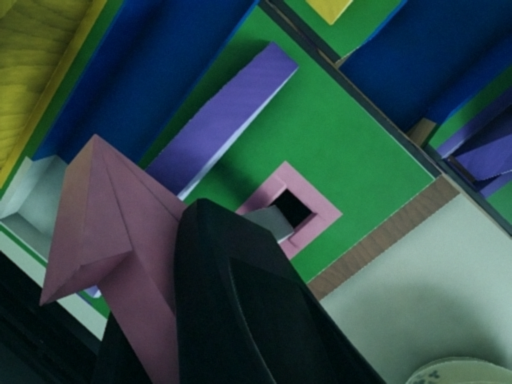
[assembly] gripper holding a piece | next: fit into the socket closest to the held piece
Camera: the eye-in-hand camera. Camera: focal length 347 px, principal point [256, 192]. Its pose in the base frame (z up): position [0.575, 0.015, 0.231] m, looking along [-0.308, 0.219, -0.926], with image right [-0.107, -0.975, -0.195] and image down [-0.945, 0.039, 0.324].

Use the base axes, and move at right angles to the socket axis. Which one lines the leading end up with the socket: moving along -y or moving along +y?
-y
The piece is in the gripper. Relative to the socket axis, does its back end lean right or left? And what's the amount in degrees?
Left, 15 degrees
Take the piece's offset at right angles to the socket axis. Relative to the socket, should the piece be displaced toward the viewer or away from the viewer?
Toward the viewer
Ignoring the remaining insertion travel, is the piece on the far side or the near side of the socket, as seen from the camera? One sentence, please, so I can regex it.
It is on the far side.
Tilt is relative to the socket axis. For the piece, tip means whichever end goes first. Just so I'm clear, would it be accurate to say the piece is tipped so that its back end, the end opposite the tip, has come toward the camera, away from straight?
Yes
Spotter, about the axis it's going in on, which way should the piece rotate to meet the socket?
Counterclockwise
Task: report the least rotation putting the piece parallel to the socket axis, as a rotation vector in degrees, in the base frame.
[11, -16, 0]
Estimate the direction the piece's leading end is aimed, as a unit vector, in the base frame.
[-0.27, -0.18, -0.95]
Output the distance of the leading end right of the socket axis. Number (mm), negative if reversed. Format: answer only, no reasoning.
-1.8
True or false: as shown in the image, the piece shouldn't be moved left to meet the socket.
True
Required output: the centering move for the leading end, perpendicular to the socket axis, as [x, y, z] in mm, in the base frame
[3.5, -3.3, 0.0]
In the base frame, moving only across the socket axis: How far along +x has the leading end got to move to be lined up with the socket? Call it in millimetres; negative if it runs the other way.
+3.5
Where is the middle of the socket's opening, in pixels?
[287, 213]
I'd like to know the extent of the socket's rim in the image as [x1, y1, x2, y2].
[259, 186, 315, 238]
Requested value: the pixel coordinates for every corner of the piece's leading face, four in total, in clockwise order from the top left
[259, 222], [279, 206], [295, 229], [275, 244]
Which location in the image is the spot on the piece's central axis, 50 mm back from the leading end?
[184, 266]
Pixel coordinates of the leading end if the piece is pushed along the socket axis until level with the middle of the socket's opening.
[277, 223]
